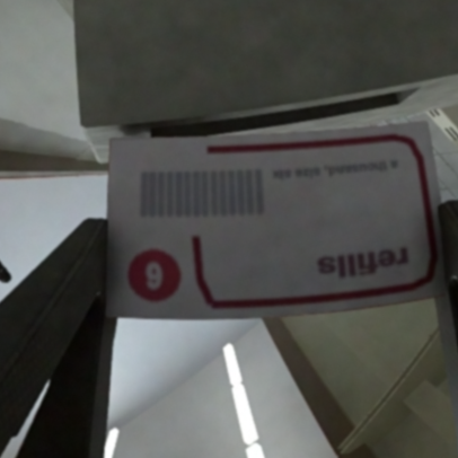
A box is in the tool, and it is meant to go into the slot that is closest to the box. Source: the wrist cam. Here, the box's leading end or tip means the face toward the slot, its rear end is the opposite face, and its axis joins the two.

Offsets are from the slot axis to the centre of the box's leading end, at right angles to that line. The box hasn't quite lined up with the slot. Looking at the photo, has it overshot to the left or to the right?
It has overshot to the left.
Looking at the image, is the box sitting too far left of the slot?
Yes
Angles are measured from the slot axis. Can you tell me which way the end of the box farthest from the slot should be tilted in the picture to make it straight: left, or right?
Right
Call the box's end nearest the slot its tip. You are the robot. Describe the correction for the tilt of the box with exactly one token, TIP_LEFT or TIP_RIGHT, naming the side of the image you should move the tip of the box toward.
TIP_LEFT
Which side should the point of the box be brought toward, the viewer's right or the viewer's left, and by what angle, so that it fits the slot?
The viewer's left, 8°
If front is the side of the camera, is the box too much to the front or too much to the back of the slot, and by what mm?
Too much to the front, 13 mm.
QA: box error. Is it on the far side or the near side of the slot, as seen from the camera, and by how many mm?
Near side, 13 mm
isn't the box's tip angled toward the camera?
no
